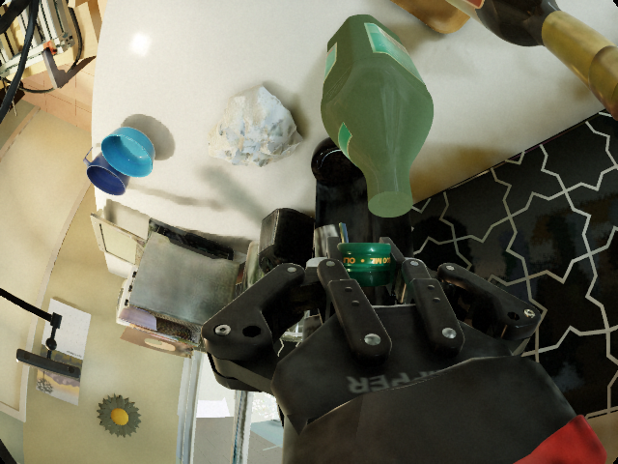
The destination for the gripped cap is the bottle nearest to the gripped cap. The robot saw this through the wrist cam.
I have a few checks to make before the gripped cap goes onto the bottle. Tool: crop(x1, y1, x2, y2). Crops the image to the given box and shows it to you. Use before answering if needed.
crop(290, 160, 450, 320)
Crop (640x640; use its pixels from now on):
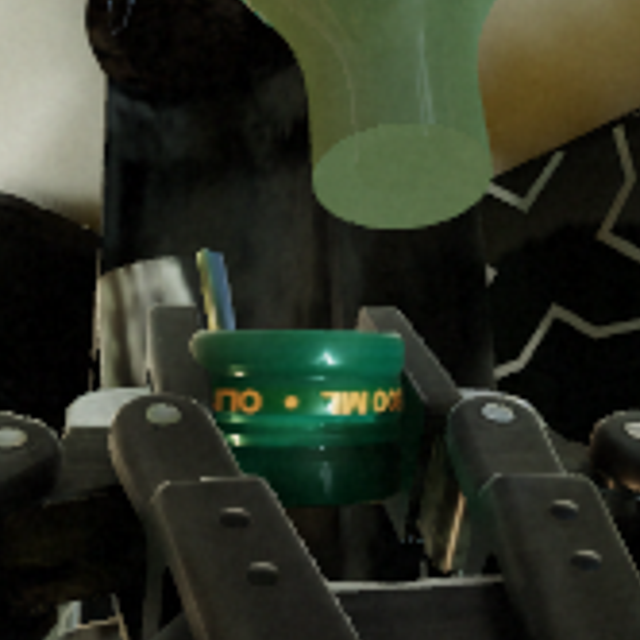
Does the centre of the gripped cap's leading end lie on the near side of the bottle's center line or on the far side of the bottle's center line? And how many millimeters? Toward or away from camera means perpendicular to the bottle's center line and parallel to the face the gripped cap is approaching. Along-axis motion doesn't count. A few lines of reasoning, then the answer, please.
Leading end at (297, 332), bottle at (403, 179)
Gap along the axis ≈ 14.5 mm
Pushed straight on, it lands at (296, 246)
Its miss has a component of 60.6 px to the far side
Scale that way ≈ 3.83 px/mm
Offset = 60.6 / 3.83 = 15.8 mm
Answer: far side, 15.8 mm
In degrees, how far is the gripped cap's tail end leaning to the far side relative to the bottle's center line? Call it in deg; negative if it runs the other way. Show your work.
If it were straight, the gripped cap would be seen about 63° from end-on
It's seen about 89° from end-on
Its tail end leans 89 - 63 = 26° to the far side, so its leading end points to the near side
Answer: 26
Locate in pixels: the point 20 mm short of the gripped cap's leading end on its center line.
(294, 470)
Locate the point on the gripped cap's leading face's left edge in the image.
(191, 331)
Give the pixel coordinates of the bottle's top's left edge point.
(311, 184)
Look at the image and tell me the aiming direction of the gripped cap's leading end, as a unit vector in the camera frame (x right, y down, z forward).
[0.02, -1.00, 0.05]
